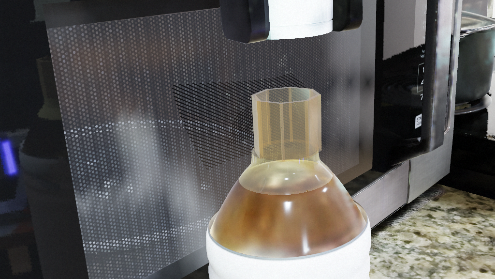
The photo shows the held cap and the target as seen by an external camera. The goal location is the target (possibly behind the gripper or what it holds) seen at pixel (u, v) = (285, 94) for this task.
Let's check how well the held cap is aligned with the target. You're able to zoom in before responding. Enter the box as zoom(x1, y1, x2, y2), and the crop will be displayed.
zoom(200, 0, 380, 180)
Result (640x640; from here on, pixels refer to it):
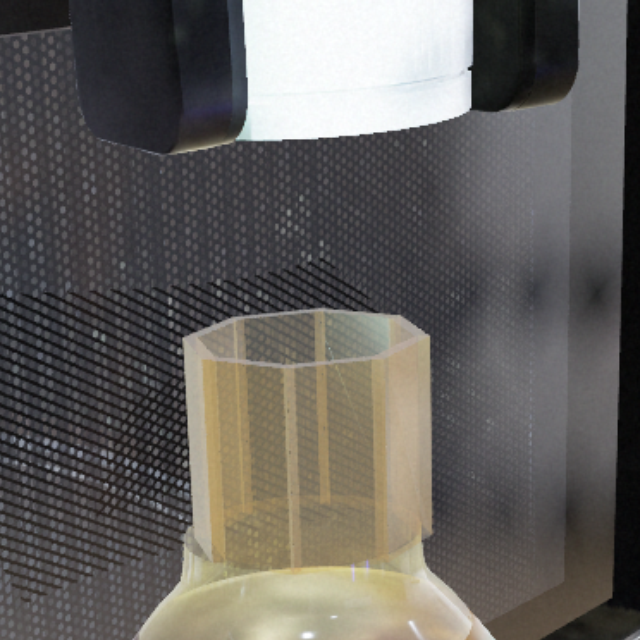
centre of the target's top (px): [305, 336]
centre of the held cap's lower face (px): [311, 116]
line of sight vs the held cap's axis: 82 degrees
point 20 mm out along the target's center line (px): [298, 139]
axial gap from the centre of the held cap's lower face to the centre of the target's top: 22.6 mm
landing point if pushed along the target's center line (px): [319, 343]
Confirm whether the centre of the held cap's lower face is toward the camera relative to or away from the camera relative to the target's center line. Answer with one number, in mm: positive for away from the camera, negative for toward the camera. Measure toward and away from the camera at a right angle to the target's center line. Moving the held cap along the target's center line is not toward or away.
-3.0
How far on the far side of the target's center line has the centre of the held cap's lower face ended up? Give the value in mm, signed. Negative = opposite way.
-3.0
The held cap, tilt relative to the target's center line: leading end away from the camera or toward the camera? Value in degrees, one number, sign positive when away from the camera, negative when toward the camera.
1
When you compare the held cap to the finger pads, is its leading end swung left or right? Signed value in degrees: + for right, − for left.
0
